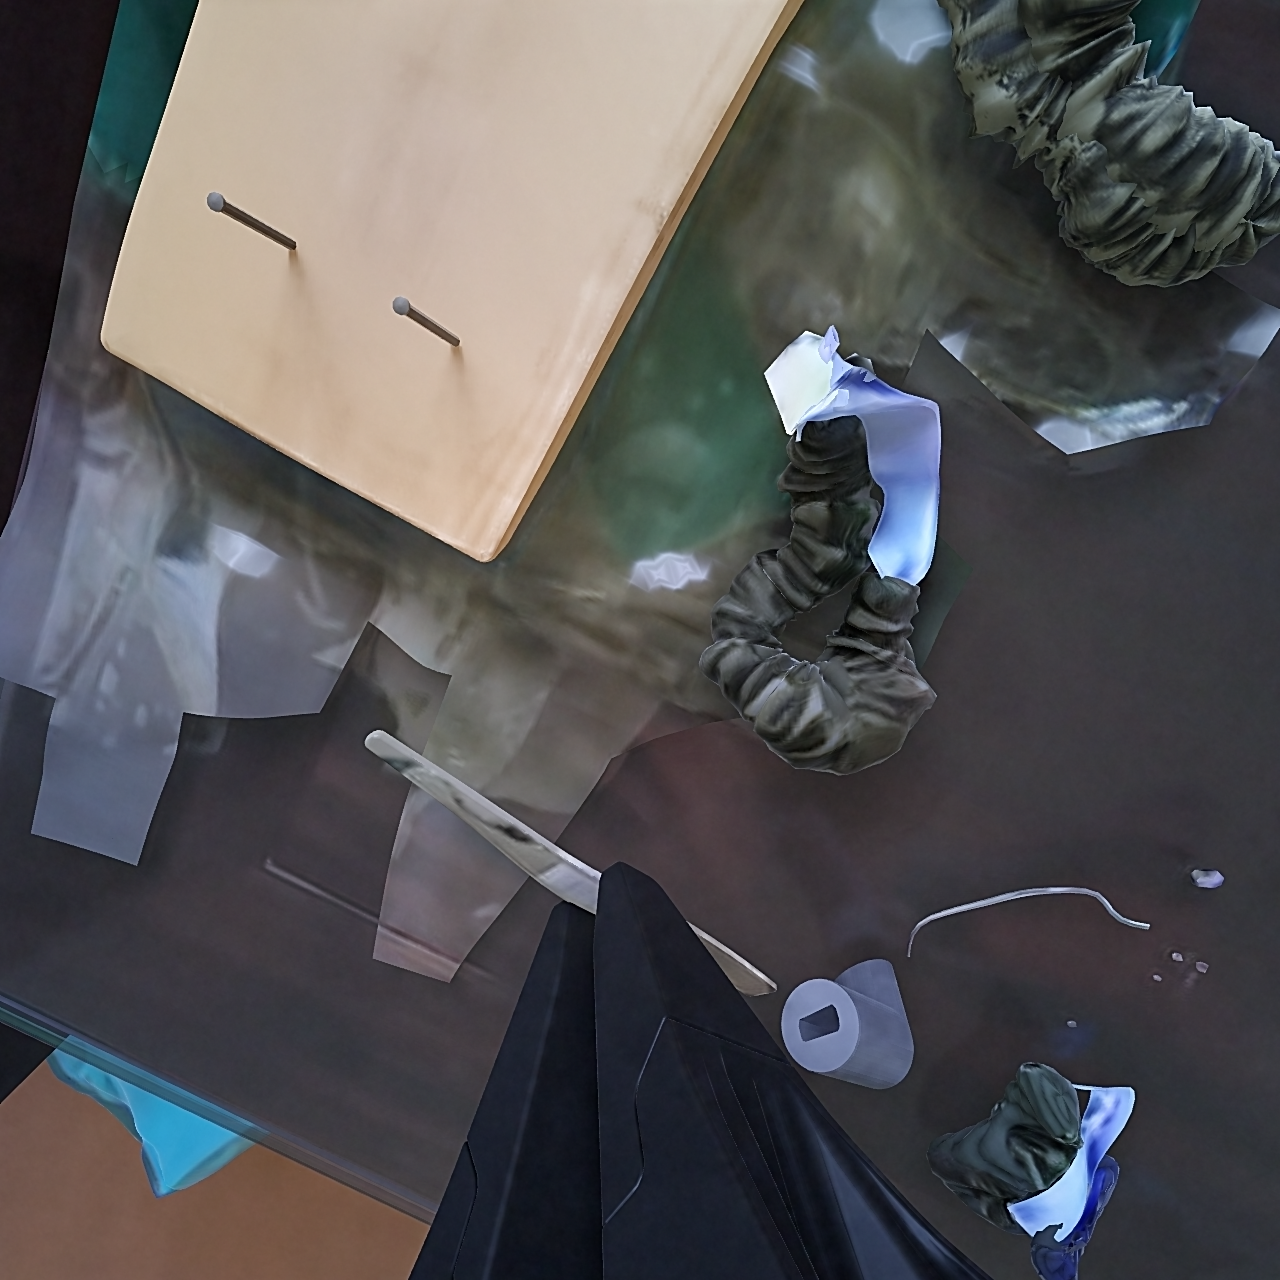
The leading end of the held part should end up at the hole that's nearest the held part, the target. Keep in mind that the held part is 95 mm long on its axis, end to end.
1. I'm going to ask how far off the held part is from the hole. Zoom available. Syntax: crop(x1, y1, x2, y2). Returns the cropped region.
crop(700, 890, 900, 1090)
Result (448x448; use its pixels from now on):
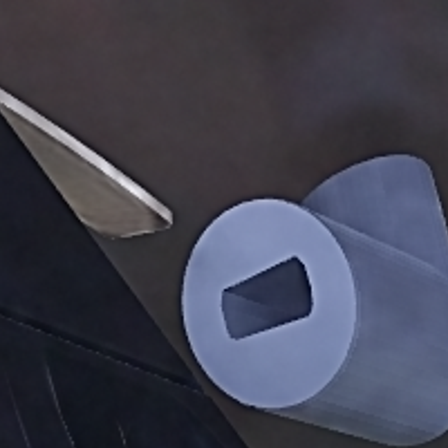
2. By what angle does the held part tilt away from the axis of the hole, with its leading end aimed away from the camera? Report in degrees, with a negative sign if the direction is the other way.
-5
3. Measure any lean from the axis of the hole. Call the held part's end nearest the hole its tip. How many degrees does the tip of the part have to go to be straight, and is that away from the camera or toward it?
5°, away from the camera
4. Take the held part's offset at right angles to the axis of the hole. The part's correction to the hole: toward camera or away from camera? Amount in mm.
Toward camera, 5.4 mm.
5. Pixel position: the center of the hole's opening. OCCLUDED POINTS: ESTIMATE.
(266, 300)
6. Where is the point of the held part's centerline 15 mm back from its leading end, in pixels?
(50, 166)
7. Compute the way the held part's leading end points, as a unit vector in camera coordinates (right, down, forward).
[0.62, 0.58, 0.53]
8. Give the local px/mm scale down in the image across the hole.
12.3
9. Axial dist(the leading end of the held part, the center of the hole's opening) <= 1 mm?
no
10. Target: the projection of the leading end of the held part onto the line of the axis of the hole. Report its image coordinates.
(197, 275)
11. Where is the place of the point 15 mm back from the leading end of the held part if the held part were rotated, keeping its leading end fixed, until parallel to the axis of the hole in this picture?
(55, 192)
